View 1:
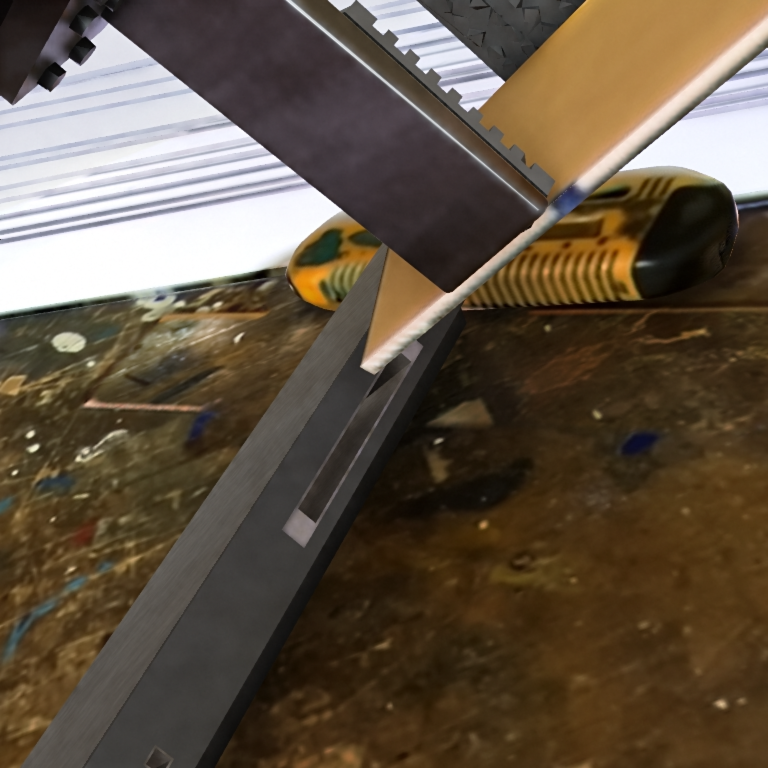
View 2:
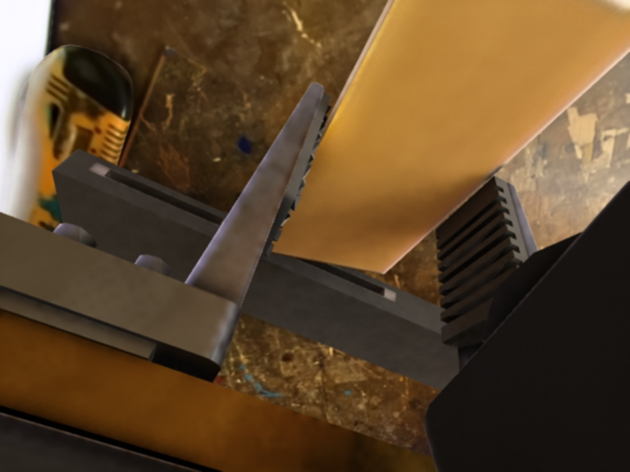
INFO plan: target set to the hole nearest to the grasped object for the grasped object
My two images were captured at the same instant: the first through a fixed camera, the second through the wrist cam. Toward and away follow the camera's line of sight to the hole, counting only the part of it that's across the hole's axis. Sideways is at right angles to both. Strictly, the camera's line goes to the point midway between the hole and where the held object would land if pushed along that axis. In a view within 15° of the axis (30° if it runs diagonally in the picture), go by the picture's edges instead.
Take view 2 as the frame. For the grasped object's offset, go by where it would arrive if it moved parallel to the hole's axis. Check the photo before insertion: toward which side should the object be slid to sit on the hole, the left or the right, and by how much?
The right, 6.1 mm
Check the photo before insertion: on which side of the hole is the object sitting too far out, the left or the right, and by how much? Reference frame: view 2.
The left, 6.1 mm
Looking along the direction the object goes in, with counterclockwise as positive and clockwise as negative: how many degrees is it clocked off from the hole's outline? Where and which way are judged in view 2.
15°
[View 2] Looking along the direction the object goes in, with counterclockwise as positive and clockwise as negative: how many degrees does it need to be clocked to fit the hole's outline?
-15°
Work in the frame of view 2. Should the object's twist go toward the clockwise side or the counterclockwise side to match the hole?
clockwise
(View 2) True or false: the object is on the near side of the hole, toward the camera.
True
